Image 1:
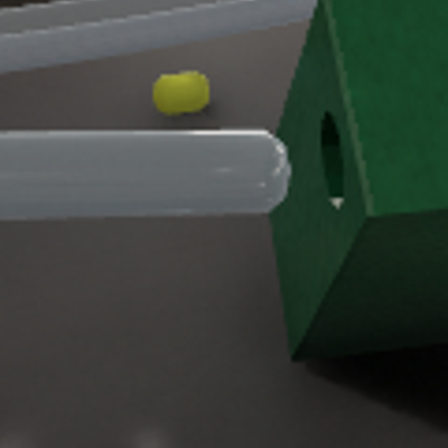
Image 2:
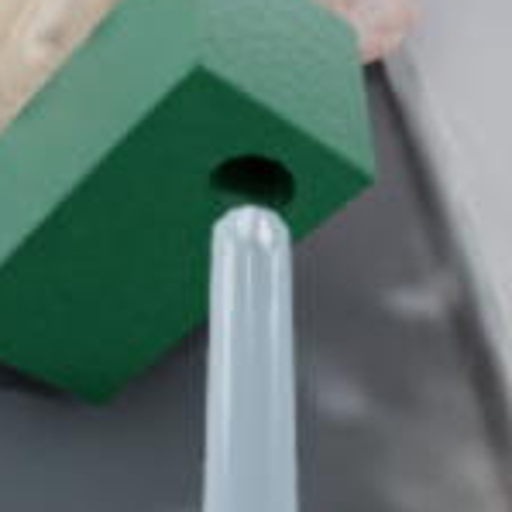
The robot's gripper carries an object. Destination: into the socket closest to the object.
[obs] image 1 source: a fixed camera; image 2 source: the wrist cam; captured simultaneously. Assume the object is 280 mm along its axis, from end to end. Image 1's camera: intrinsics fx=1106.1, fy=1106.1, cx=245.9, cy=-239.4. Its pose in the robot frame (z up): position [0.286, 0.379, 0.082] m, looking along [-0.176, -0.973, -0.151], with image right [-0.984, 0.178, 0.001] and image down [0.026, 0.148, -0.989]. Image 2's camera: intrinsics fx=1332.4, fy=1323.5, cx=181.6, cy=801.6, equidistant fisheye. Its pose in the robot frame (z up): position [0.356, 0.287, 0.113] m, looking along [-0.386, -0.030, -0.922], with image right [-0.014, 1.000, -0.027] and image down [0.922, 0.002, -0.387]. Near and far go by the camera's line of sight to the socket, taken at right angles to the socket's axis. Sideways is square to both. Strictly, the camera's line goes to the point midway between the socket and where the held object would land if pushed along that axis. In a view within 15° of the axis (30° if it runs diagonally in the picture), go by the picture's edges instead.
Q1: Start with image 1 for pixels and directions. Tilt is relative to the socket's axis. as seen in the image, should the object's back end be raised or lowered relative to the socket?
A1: it should be lowered.

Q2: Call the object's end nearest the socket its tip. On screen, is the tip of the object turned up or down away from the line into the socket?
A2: down

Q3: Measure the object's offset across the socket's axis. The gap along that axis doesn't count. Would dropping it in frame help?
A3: No
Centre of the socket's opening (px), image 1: (332, 158)
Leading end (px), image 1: (290, 170)
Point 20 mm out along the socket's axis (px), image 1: (106, 179)
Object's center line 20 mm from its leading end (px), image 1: (62, 174)
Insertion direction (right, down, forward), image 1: [0.98, -0.03, 0.18]
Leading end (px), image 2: (250, 221)
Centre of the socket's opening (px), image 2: (251, 187)
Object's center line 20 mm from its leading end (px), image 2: (251, 375)
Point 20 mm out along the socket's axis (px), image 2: (255, 345)
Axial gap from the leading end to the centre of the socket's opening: 4 mm
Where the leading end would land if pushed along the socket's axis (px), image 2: (249, 194)
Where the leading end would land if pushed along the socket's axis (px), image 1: (331, 166)
